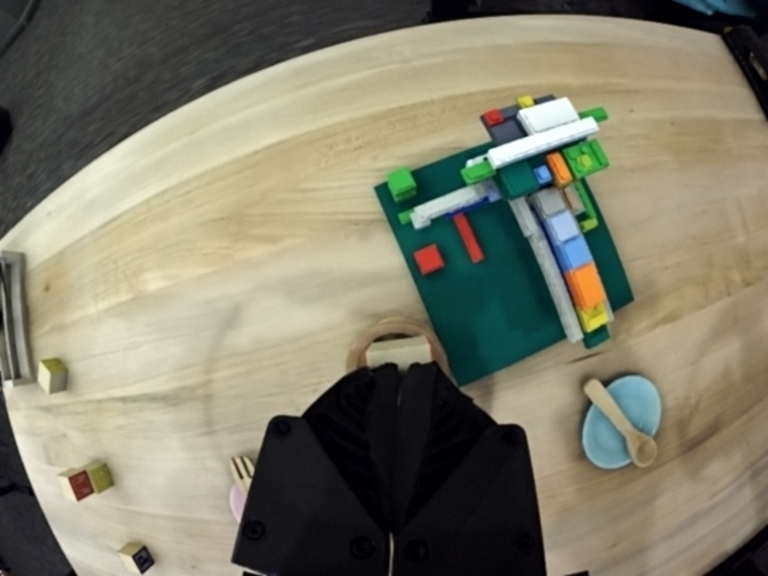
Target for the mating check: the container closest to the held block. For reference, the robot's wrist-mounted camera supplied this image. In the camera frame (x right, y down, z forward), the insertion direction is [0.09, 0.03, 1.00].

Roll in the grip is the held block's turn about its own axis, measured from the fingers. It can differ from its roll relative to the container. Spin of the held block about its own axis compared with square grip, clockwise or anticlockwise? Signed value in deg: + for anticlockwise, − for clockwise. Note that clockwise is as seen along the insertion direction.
10
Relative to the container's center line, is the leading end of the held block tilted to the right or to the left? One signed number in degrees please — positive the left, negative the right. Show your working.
Leading end at (402, 366)
20 mm back along its center line: (402, 375)
If it were straight, that would be at (400, 374)
The difference has a component of 1.6 px to the right
At about 2.12 px/mm, that's 1.6 / 2.12 = 0.8 mm
Its tail end leans asin(0.8 / 20) = 2° that way, so its leading end points to the left
Answer: 2
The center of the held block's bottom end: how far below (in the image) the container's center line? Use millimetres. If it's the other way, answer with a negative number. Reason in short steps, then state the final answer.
Leading end at (402, 366), container at (396, 372)
Gap along the axis ≈ 8.3 mm
Pushed straight in, it lands at (402, 363)
Its miss has a component of 9.8 px toward the top of the picture
Scale that way ≈ 1.76 px/mm
Offset = 9.8 / 1.76 = 5.6 mm
Answer: -5.6
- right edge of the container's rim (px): (436, 373)
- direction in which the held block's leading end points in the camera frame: [0.06, 0.01, 1.00]
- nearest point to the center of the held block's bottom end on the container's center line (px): (395, 376)
